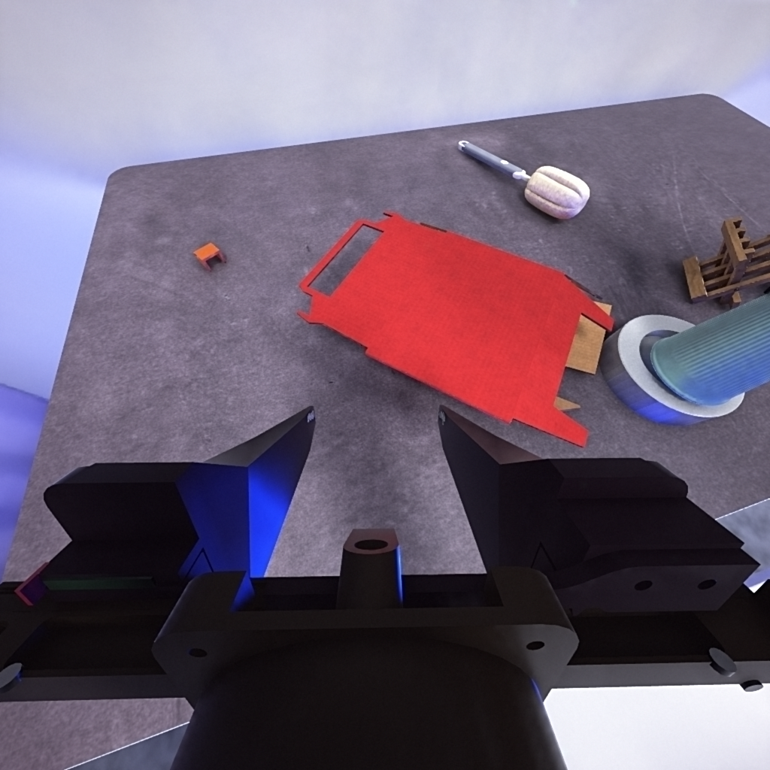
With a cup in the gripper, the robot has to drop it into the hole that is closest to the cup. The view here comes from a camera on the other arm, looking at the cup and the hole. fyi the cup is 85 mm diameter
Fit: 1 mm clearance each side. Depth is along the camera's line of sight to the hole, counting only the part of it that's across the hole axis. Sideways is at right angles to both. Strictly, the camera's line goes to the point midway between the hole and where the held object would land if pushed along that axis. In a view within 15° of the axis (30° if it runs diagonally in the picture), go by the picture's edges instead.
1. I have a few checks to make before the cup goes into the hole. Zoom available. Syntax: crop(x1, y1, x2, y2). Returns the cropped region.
crop(560, 260, 770, 470)
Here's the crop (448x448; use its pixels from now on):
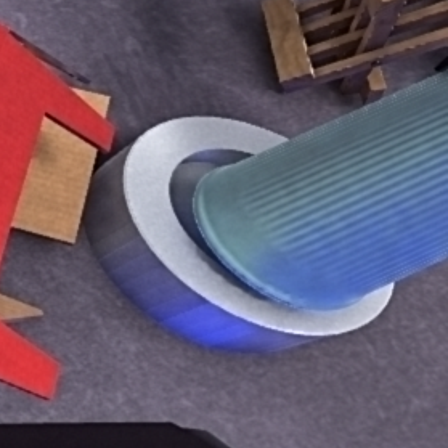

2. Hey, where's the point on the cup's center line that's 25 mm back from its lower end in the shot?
(332, 209)

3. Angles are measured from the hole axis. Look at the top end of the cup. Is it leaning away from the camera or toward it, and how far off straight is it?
Away from the camera, 4 degrees

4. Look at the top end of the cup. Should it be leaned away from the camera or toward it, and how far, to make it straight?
Toward the camera, 4 degrees

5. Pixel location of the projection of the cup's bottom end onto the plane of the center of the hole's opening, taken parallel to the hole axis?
(265, 240)

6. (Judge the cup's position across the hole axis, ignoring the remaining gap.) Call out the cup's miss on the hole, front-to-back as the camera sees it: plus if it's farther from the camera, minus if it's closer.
-7.1 mm

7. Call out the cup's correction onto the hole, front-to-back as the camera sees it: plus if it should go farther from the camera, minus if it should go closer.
+7.1 mm

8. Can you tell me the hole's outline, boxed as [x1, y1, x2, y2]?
[169, 148, 345, 290]

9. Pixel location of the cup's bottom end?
(276, 235)

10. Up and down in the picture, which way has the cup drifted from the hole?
Down

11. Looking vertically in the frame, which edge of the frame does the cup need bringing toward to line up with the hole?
The top edge

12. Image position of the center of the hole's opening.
(255, 215)

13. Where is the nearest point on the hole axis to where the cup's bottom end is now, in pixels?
(265, 210)

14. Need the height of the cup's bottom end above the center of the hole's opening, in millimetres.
5.2
